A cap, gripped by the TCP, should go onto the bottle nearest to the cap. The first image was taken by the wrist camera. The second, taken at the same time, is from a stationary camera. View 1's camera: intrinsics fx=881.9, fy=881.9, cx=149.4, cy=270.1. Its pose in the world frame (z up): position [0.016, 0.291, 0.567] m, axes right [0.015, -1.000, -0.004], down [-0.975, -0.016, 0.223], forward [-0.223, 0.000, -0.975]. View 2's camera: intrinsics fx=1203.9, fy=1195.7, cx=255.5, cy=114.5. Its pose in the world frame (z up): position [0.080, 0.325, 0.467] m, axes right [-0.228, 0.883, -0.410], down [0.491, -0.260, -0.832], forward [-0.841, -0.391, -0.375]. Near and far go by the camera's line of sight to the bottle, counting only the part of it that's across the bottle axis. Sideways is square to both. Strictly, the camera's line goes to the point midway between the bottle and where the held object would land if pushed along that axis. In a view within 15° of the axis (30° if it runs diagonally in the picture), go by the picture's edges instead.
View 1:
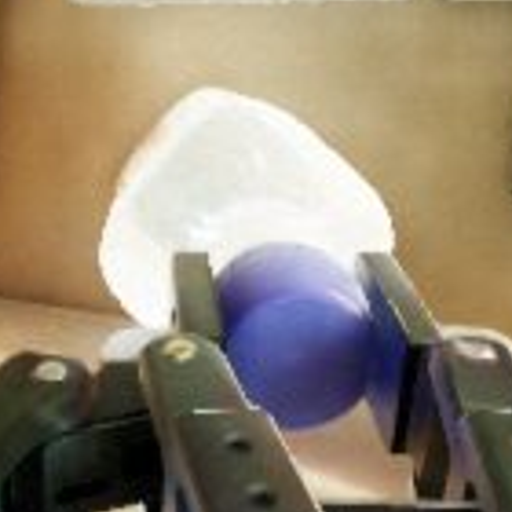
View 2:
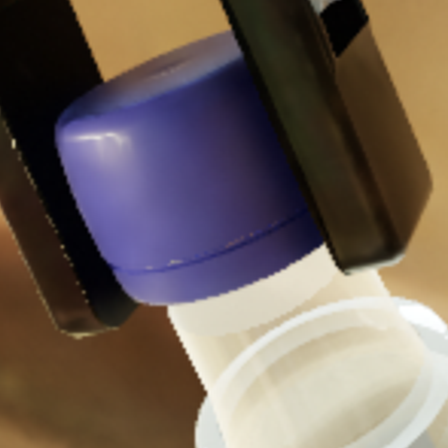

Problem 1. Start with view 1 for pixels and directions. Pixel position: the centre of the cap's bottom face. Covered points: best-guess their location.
(278, 309)
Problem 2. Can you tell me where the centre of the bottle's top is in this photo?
(272, 298)
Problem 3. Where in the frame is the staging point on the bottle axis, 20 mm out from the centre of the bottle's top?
(287, 327)
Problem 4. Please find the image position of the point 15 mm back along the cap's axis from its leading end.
(291, 345)
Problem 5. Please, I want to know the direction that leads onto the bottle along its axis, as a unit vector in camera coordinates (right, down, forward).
[0.00, -0.22, 0.97]
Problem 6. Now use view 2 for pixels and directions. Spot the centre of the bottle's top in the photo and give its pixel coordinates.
(259, 267)
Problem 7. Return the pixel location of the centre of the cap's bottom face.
(244, 241)
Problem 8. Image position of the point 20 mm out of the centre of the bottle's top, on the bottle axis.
(182, 122)
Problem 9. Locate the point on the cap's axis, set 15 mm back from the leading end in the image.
(192, 124)
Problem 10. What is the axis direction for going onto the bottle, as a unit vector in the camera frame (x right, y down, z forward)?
[0.41, 0.83, 0.37]
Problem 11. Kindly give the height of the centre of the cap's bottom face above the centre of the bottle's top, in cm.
0.29
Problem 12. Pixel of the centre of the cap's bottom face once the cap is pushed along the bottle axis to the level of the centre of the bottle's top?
(254, 261)
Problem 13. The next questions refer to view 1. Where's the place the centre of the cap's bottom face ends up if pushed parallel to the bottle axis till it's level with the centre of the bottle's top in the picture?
(276, 305)
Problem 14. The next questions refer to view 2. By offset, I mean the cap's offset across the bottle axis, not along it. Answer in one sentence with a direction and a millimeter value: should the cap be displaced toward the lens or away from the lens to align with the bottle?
It should be displaced 1.7 mm toward the lens.
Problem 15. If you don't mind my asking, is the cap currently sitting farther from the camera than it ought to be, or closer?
farther
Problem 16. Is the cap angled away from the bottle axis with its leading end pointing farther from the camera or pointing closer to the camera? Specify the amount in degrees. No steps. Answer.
8.8° closer
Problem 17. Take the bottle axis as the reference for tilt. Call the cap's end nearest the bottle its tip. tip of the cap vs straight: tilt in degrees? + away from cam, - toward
-8.8°
